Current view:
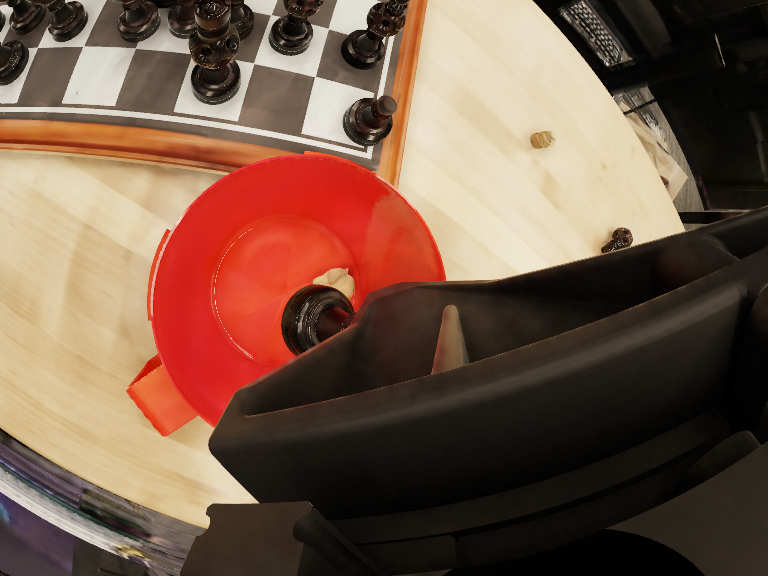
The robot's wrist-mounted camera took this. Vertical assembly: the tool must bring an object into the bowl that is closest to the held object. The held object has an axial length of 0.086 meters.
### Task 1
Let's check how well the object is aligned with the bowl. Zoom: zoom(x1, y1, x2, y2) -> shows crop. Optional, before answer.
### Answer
zoom(70, 10, 540, 480)
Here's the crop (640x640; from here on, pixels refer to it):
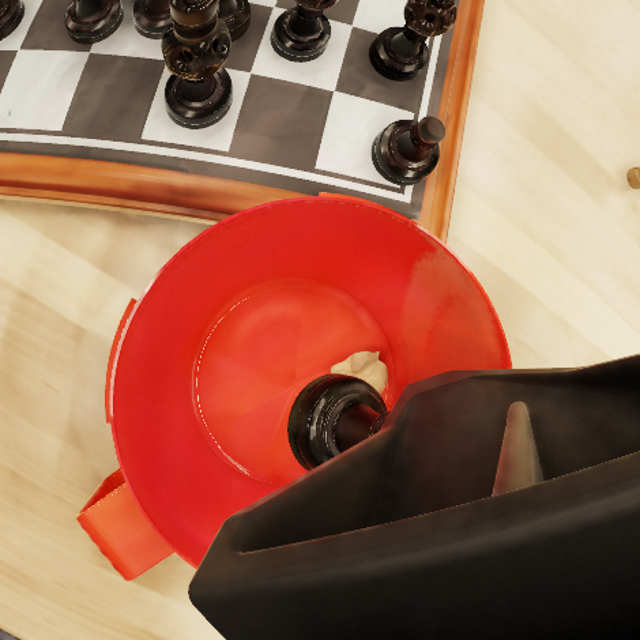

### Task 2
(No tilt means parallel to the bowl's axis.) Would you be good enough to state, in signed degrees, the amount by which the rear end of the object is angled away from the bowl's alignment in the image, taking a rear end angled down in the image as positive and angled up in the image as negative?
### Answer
-3°

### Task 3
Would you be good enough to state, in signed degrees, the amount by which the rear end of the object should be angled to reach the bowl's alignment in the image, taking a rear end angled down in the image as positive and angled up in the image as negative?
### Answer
+3°

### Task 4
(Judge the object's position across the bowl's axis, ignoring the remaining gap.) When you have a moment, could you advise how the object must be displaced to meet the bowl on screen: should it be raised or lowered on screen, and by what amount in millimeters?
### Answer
Raised, 1.2 mm

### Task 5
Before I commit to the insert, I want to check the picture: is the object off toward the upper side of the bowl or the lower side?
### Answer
It's off toward the lower side in the picture.

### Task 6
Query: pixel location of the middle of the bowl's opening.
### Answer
(328, 414)

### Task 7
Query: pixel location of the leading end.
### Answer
(333, 425)

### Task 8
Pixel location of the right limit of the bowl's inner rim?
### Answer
(512, 400)

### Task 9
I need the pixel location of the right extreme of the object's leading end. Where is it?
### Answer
(375, 419)

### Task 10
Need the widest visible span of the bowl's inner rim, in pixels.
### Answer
404

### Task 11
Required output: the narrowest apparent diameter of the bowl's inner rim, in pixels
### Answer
390

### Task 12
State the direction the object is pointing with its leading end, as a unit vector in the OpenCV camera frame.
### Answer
[-0.69, -0.04, 0.72]

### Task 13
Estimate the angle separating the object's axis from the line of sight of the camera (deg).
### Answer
33

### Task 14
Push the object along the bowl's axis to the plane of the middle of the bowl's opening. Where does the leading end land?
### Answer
(326, 418)

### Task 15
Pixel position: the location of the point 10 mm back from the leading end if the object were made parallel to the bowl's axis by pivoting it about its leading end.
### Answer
(341, 433)
